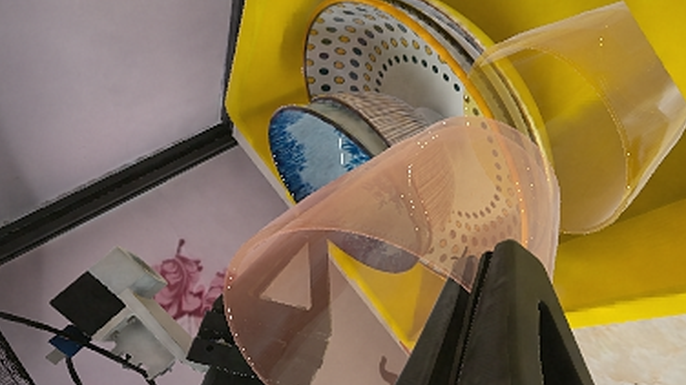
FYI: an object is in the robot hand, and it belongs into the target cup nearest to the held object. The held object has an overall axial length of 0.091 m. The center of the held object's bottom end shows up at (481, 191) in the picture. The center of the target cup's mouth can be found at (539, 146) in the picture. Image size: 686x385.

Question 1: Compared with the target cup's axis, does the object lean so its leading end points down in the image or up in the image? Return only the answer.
Up

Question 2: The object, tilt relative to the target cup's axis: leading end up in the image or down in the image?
Up

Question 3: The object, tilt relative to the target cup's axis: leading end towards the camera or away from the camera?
Away

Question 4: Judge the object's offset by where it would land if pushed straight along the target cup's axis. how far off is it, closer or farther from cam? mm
farther, 7.4 mm

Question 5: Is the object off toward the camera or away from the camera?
away from the camera
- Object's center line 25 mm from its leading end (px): (459, 226)
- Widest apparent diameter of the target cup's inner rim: 201 px
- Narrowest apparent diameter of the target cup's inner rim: 133 px
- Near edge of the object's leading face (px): (535, 142)
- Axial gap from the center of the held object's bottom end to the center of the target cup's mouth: 30.2 mm
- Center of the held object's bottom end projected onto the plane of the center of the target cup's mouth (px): (530, 155)
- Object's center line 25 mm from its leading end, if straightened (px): (434, 226)
